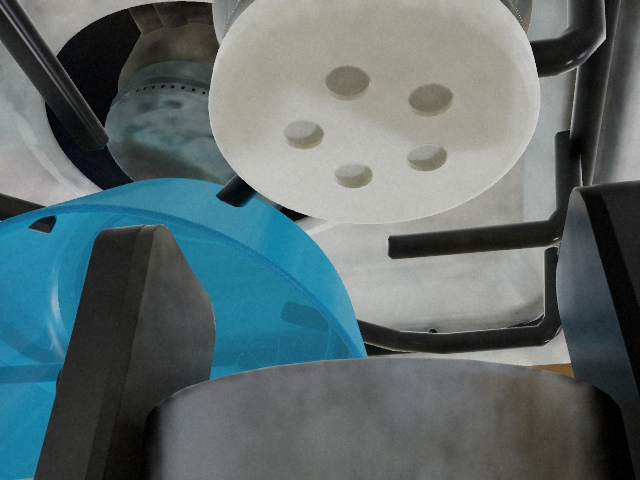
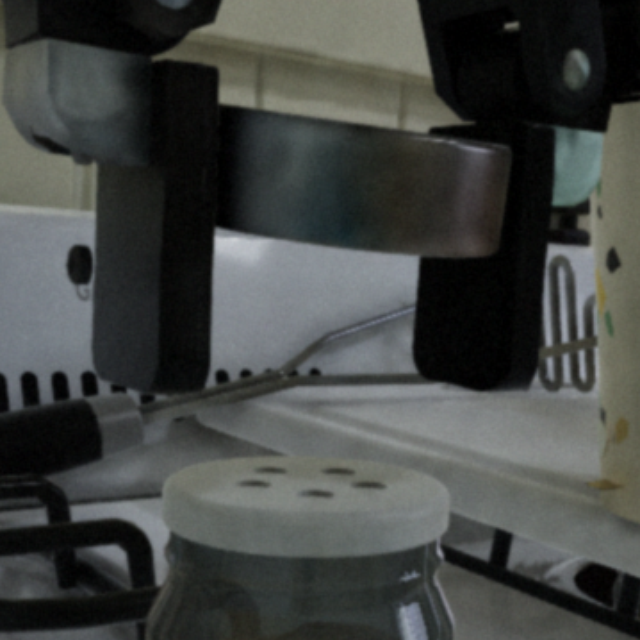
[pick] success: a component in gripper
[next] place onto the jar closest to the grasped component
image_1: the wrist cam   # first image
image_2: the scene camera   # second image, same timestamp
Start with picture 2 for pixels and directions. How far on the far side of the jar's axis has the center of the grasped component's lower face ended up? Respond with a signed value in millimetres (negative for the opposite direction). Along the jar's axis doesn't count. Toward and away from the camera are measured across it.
-4.1
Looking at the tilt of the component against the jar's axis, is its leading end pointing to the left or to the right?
Left
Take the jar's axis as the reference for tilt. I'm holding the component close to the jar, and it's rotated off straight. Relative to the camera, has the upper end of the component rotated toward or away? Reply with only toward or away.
toward
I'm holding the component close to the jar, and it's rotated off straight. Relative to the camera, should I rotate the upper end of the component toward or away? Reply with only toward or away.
away
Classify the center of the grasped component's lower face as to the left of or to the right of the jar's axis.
Right
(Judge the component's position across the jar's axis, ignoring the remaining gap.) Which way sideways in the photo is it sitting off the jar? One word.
right
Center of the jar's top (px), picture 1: (371, 133)
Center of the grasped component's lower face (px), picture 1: (377, 427)
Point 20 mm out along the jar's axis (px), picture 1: (375, 275)
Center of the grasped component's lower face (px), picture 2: (333, 230)
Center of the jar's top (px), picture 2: (309, 480)
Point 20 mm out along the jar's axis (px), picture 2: (315, 336)
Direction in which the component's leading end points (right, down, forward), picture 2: [-0.14, 0.97, 0.22]
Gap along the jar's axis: 34.4 mm
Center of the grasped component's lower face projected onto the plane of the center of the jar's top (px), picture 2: (321, 487)
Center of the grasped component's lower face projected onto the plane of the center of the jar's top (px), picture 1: (371, 158)
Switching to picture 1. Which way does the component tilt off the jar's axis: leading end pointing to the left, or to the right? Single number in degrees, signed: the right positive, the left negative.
-1
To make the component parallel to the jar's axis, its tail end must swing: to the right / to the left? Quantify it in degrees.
Left, 1 deg
